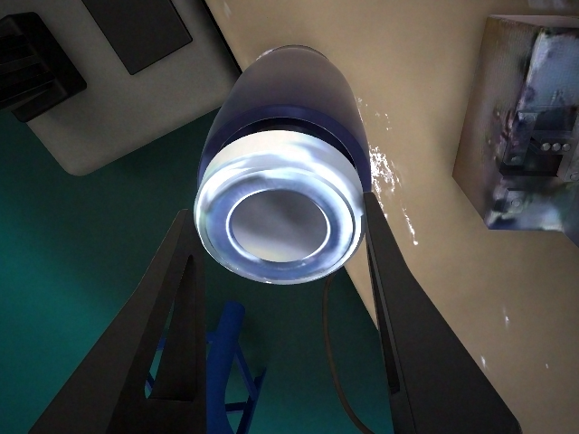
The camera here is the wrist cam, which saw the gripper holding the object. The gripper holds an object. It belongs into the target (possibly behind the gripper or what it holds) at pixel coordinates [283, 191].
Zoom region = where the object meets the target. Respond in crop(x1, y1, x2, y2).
crop(80, 20, 400, 340)
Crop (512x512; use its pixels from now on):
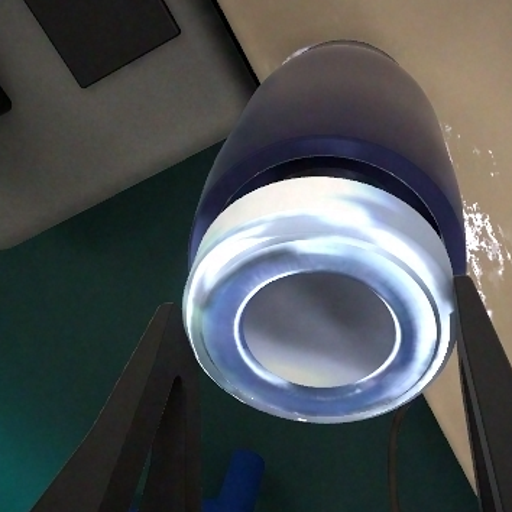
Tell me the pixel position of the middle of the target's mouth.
[326, 274]
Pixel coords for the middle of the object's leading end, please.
[323, 293]
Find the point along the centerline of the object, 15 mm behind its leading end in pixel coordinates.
[319, 336]
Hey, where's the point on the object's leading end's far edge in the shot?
[312, 383]
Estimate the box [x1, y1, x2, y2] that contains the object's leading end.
[193, 177, 453, 384]
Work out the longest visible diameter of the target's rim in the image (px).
241 px
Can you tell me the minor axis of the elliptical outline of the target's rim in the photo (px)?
216 px
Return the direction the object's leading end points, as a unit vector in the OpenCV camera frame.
[0.04, -0.64, 0.77]
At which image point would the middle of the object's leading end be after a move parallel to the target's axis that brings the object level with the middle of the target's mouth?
[326, 260]
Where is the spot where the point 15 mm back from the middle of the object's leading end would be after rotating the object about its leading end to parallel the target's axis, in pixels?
[319, 326]
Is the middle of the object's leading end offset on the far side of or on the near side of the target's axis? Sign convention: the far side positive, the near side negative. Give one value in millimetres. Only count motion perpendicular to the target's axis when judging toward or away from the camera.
-4
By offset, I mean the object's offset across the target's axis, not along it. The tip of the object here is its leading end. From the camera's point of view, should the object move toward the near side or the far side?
Toward the far side.
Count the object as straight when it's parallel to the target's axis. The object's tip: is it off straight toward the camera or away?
Toward, by 10°.
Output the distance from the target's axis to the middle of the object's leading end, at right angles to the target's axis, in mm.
4 mm
